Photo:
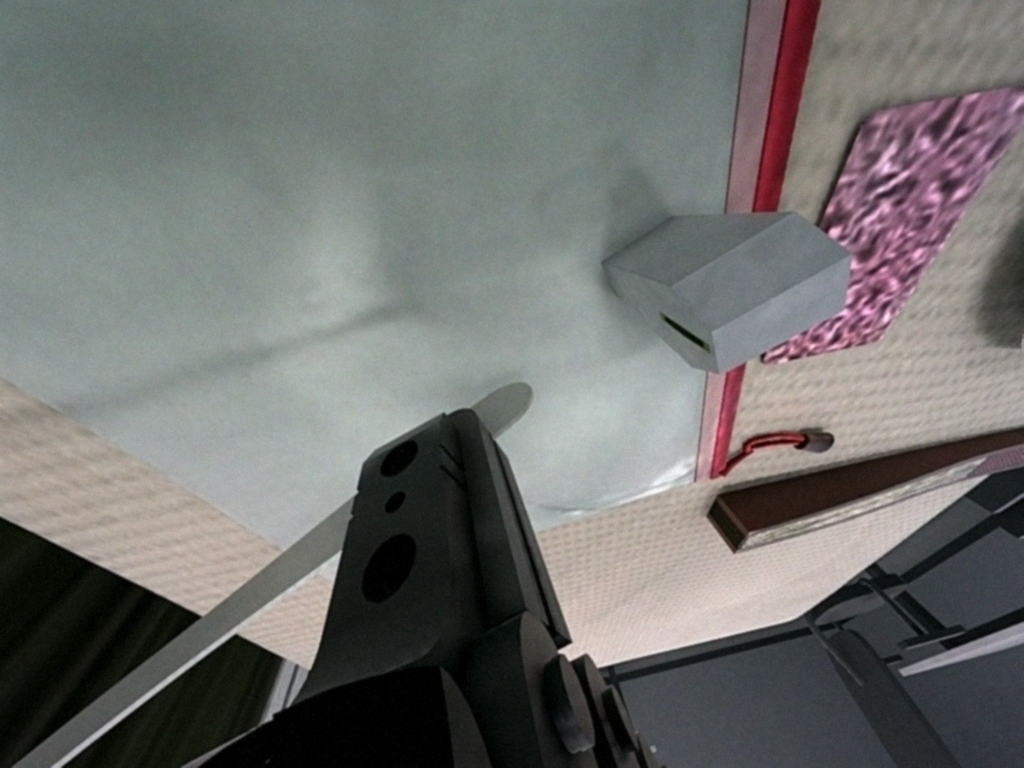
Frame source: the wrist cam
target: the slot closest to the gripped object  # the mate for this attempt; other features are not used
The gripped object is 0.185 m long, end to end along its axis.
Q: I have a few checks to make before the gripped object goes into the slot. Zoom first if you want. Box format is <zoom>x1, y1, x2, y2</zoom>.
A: <zoom>450, 180, 740, 470</zoom>
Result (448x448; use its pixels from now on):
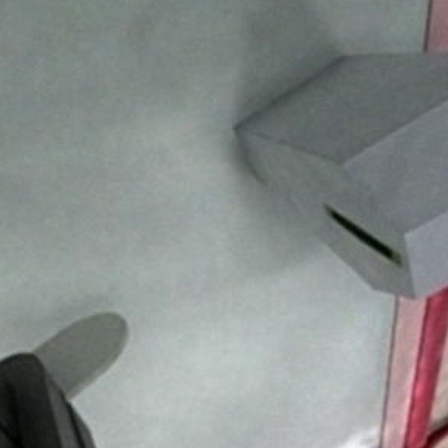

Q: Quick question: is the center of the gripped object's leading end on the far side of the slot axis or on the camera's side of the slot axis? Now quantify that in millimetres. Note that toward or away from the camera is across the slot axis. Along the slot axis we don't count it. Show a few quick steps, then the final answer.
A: Leading end at (123, 319), slot at (359, 233)
Gap along the axis ≈ 35.1 mm
Pushed straight in, it lands at (346, 187)
Its miss has a component of 14.6 px towards the camera
Scale that way ≈ 2.82 px/mm
Offset = 14.6 / 2.82 = 5.2 mm
=> camera's side, 5.2 mm

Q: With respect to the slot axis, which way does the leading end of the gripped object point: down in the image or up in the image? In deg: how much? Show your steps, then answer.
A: Leading end at (123, 319)
10 mm back along its center line: (69, 360)
If it were straight, that would be at (67, 352)
The difference has a component of 8.9 px down in the image
At about 6.72 px/mm, that's 8.9 / 6.72 = 1.3 mm
Its rear end leans asin(1.3 / 10) = 7° that way, so its leading end points up in the image
=> up, 7°

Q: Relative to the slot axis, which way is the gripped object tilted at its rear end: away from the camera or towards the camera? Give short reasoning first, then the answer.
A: If it were straight, the gripped object would be seen about 98° from end-on
It's seen about 78° from end-on
Its rear end leans 98 - 78 = 20° towards the camera, so its leading end points away from the camera
=> towards

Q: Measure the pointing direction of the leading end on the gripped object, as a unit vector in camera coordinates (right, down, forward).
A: [0.79, -0.59, 0.17]

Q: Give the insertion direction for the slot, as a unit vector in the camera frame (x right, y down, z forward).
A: [0.84, -0.51, -0.19]

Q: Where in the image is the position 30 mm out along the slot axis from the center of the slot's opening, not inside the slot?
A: (177, 337)
